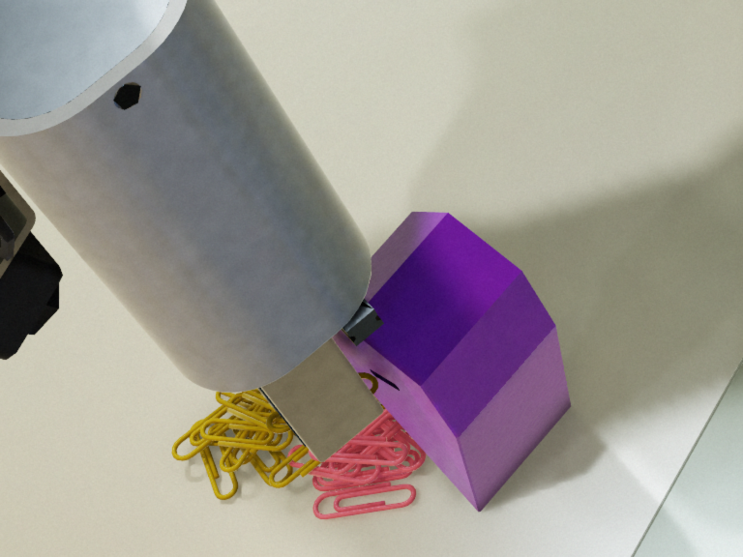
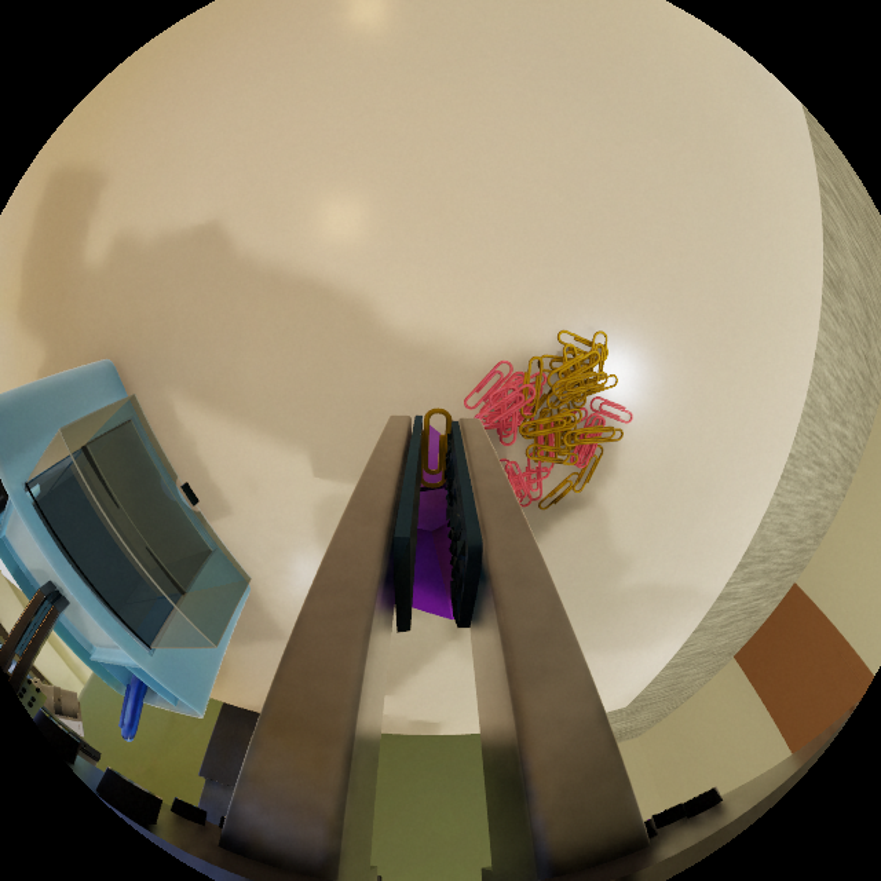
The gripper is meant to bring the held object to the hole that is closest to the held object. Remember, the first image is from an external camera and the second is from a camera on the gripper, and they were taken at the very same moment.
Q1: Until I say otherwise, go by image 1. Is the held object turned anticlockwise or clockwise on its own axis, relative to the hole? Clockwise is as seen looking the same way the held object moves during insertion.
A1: clockwise
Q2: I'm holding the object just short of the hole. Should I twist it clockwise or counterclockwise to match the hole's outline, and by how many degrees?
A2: Counterclockwise, 5 degrees.
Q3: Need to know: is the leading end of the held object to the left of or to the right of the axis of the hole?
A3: left
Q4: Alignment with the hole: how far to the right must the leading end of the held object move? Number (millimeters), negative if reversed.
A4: 2
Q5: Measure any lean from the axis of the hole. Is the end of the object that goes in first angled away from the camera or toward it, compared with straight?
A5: away
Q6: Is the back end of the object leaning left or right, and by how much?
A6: Left, 21°
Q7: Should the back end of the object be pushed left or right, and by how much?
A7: Right, 21°
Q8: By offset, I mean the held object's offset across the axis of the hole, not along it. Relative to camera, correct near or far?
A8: Far
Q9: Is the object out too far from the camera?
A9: No
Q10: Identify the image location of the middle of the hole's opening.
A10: [384, 380]
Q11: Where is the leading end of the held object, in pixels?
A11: [376, 378]
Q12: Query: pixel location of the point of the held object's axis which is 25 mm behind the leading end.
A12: [285, 422]
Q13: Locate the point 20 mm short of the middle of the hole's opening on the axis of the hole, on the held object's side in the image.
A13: [330, 441]
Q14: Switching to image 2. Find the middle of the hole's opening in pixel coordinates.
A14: [430, 487]
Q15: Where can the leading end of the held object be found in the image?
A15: [432, 487]
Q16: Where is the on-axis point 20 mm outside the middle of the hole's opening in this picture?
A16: [418, 427]
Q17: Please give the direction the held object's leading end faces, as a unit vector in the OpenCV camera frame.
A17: [-0.05, 0.75, 0.66]
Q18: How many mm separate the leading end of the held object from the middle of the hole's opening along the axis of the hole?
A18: 1 mm
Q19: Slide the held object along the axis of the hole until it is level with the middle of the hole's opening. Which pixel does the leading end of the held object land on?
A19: [432, 490]
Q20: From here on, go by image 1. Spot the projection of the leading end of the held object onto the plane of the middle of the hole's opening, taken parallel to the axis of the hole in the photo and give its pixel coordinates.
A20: [379, 374]
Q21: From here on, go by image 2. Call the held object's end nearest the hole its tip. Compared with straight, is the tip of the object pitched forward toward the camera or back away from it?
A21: The tip is pitched back away from the camera.
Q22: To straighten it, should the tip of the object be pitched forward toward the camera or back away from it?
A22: The tip should be pitched forward toward the camera.
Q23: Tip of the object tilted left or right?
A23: Left
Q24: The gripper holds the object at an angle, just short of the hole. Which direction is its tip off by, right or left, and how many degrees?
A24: Left, 9 degrees
